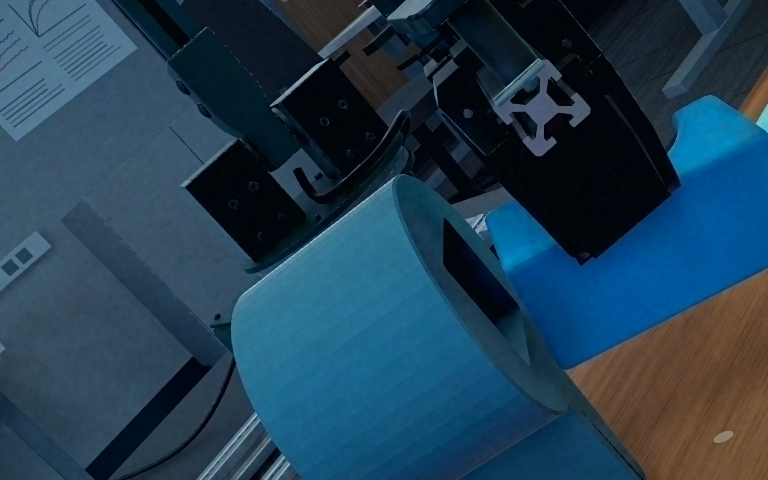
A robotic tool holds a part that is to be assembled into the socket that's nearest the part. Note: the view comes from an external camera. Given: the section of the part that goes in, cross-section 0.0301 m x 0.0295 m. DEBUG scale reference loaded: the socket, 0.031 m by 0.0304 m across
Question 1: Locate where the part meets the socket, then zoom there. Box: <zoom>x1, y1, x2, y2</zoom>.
<zoom>308, 20, 768, 480</zoom>
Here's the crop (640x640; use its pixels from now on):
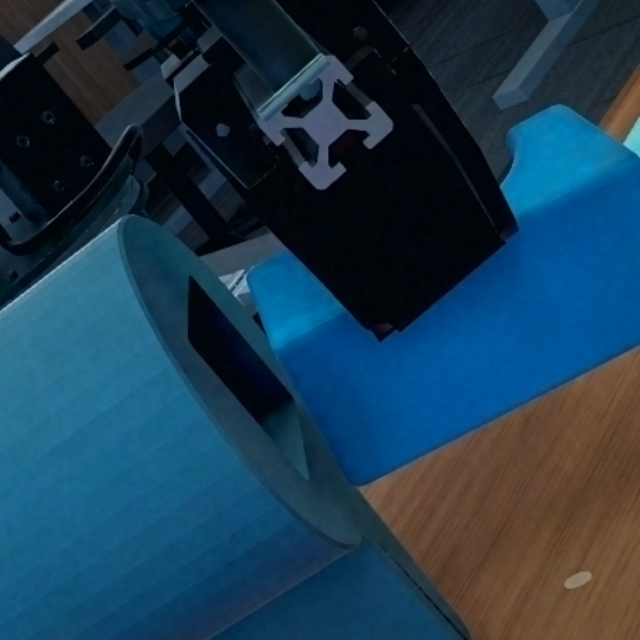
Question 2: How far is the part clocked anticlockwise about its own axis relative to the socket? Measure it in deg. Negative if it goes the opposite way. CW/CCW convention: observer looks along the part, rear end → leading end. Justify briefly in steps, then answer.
Across its leading end, its midline runs from [254, 307] to [333, 445]
Matched to the socket, that would run from [253, 303] to [335, 451]
So it's rolled about 8° anticlockwise
So: 8
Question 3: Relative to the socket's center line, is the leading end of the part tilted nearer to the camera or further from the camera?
Nearer
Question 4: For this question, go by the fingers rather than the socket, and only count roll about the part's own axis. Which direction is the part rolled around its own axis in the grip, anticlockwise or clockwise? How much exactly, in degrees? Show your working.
Across its leading end, its midline runs from [254, 307] to [333, 445]
Square in the fingers, that would run from [253, 303] to [335, 450]
So it's rolled about 7° anticlockwise
So: Anticlockwise, 7°
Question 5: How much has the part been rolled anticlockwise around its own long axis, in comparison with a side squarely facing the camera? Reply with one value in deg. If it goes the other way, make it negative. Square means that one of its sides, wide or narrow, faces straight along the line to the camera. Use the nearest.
31
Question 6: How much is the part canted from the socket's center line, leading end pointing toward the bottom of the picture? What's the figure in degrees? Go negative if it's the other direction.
-8
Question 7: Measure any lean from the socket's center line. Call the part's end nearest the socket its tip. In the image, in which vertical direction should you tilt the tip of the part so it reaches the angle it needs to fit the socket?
Down
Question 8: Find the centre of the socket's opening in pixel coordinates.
[246, 372]
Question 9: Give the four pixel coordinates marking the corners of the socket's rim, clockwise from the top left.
[188, 272], [295, 399], [310, 484], [187, 341]
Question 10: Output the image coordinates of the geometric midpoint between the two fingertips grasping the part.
[457, 263]
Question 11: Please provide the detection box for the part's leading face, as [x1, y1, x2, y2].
[240, 270, 353, 494]
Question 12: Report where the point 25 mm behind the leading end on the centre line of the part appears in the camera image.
[435, 308]
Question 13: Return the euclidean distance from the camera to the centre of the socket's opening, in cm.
19.9 cm
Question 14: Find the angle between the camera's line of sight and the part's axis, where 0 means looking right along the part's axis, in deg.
87°
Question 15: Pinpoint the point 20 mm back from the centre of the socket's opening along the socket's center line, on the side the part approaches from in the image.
[346, 303]
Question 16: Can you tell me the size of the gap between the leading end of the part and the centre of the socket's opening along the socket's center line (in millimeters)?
6.1 mm
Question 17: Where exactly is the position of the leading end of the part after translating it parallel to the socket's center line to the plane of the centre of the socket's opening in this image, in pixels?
[265, 399]
